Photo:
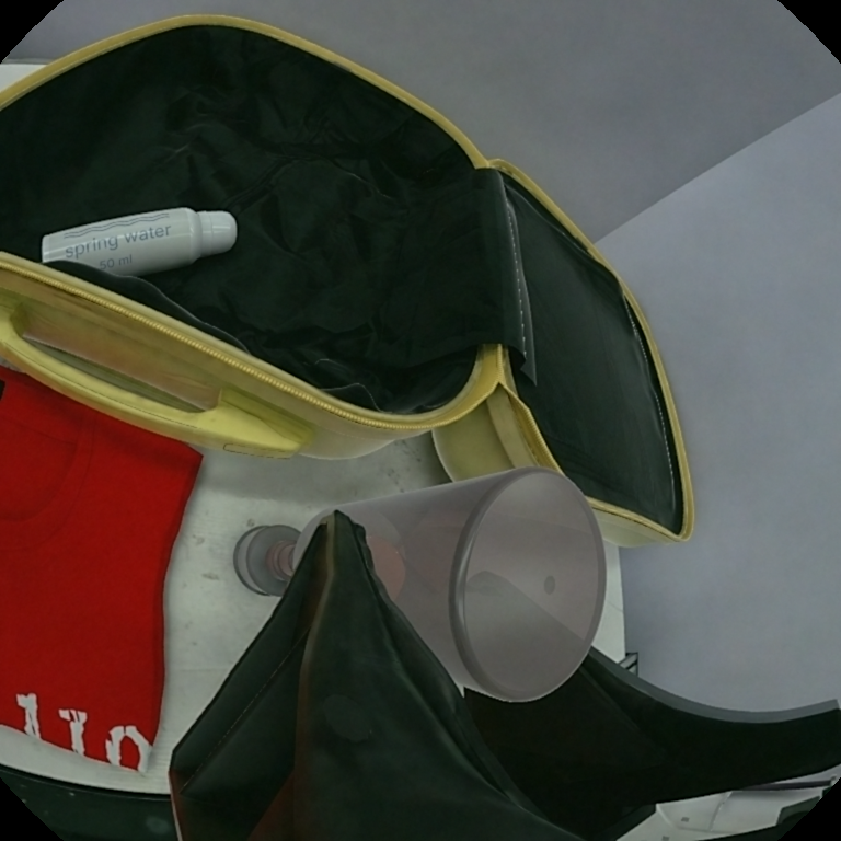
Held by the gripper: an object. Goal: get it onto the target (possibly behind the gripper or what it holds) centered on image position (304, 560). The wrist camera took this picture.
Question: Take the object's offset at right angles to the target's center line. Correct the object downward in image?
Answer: No
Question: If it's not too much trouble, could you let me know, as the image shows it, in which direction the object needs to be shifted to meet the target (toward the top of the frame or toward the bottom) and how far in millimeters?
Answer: Toward the top of the frame, 2 mm
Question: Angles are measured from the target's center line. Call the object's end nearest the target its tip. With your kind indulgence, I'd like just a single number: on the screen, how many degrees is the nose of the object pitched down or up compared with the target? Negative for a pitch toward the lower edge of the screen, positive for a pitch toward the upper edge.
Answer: +4°
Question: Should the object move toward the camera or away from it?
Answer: toward
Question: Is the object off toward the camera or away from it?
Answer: away
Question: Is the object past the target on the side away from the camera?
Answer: Yes
